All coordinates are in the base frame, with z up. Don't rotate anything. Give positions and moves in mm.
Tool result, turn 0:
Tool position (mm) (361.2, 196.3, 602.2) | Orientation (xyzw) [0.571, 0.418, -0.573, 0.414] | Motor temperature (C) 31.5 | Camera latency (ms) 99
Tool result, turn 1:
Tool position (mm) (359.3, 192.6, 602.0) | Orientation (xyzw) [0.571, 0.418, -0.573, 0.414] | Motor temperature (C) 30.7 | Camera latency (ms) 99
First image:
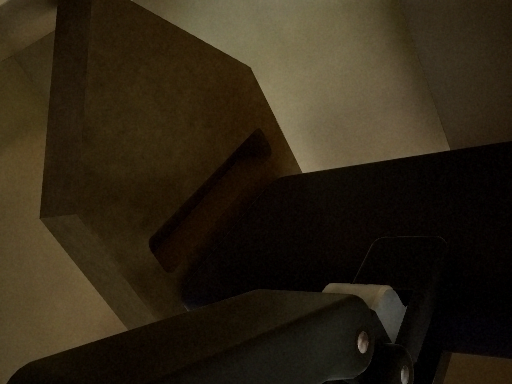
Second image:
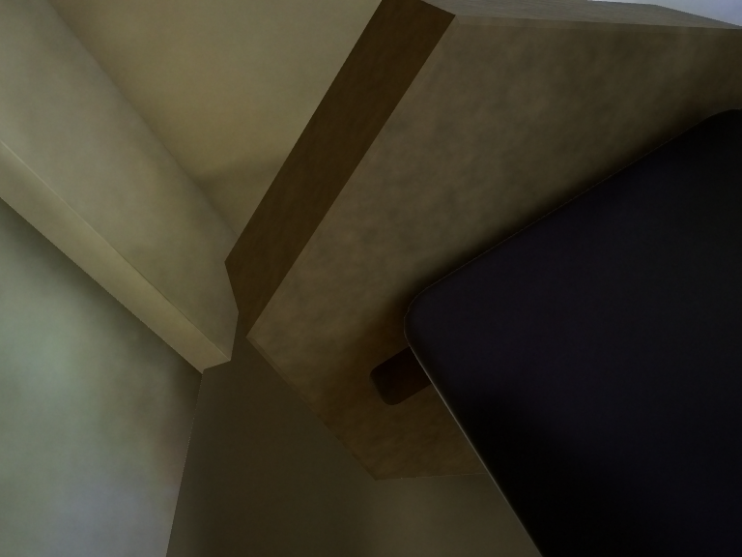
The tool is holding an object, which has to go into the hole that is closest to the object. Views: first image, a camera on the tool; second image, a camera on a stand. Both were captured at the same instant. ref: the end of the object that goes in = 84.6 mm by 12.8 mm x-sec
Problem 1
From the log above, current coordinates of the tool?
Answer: (359.3, 192.6, 602.0)
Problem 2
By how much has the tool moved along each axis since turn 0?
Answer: (-1.9, -3.7, -0.2)
